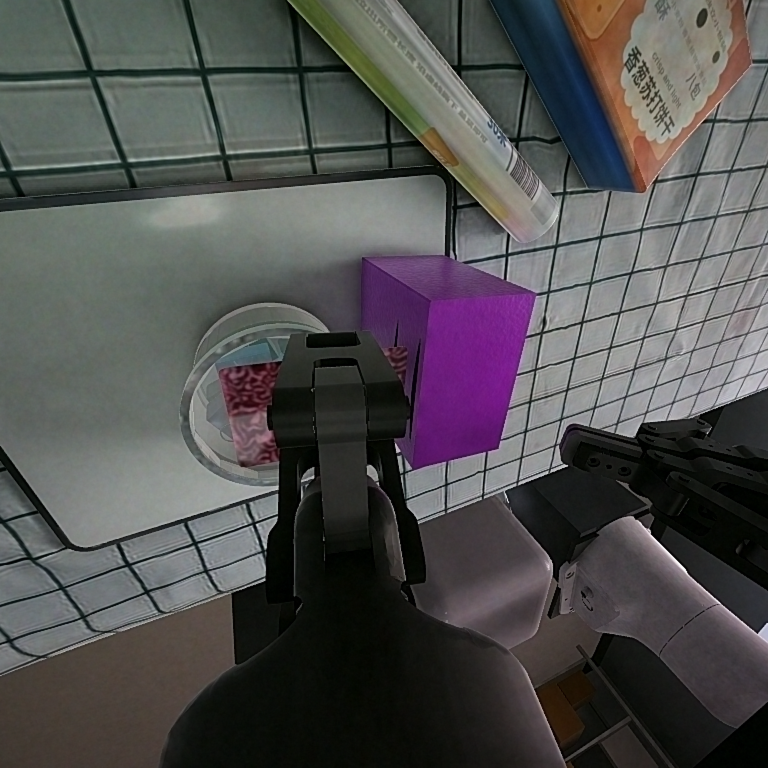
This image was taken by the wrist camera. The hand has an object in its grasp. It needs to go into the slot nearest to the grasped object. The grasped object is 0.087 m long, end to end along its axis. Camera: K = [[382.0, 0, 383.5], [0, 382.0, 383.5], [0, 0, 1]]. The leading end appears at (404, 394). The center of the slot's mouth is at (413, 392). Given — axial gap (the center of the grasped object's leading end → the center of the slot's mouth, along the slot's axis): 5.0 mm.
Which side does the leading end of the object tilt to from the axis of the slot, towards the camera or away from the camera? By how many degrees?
towards, 4 degrees
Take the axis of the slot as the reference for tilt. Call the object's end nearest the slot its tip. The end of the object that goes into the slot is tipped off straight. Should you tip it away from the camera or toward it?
away
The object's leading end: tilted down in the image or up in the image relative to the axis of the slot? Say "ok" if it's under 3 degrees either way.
ok
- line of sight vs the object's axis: 71 degrees
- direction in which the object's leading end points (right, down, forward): [0.95, -0.13, 0.27]
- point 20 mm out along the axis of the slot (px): (378, 398)
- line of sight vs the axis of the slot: 66 degrees
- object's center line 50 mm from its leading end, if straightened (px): (309, 409)
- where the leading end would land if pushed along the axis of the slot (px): (413, 392)
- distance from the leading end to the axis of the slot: 0.1 mm
